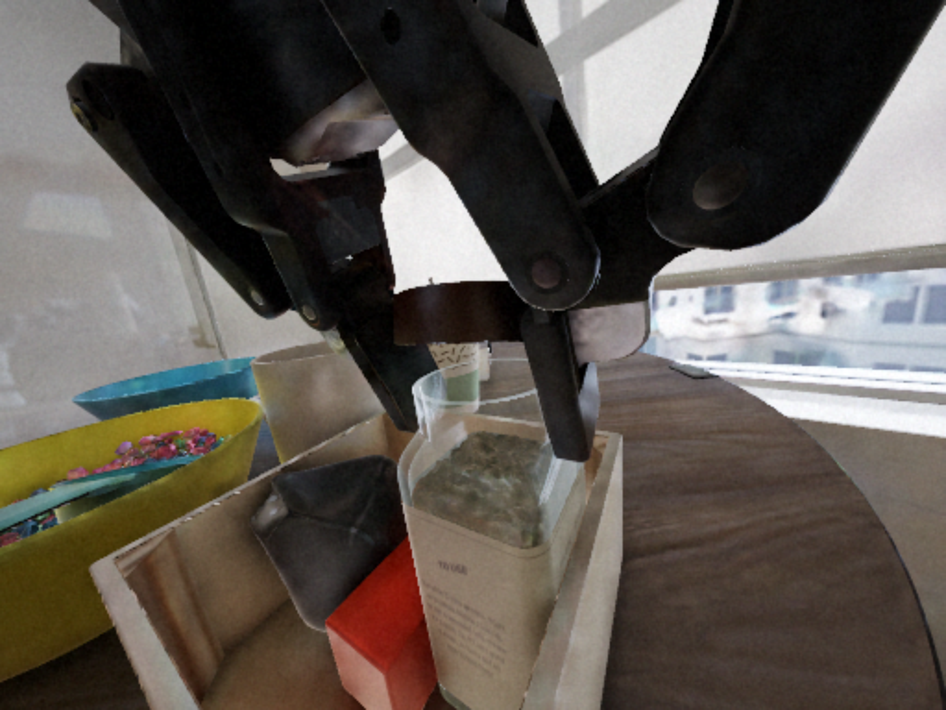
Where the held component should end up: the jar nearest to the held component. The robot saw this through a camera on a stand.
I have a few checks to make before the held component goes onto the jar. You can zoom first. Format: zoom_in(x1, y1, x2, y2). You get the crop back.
zoom_in(330, 180, 650, 500)
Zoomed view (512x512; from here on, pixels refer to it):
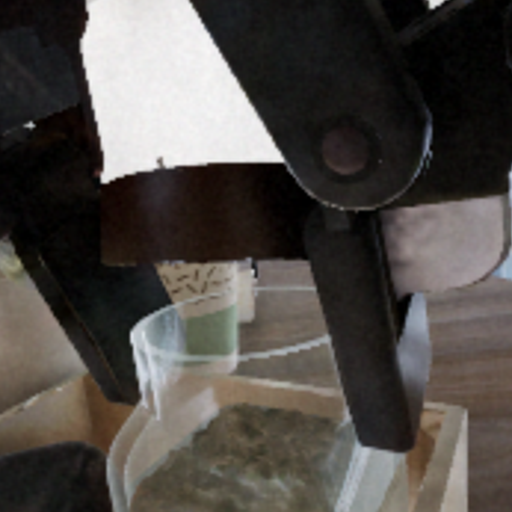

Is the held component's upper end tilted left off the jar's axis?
No

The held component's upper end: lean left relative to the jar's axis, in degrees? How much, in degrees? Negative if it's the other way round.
-5

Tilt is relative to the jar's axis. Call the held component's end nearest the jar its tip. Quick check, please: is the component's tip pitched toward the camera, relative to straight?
Yes

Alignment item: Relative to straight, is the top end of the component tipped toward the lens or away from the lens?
The top end is tipped 11° away from the lens.

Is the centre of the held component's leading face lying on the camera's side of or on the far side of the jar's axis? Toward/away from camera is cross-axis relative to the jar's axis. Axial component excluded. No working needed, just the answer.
Far side
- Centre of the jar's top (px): (246, 315)
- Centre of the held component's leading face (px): (236, 261)
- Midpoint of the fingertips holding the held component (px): (259, 396)
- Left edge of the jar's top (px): (132, 329)
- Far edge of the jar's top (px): (242, 288)
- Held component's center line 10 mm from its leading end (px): (235, 202)
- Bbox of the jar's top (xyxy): [131, 285, 365, 361]
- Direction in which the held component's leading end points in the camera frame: [0.02, 1.00, 0.03]
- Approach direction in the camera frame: [0.12, 0.97, 0.22]
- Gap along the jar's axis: 0.88 cm
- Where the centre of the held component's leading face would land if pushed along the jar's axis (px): (242, 311)
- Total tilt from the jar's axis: 12 degrees
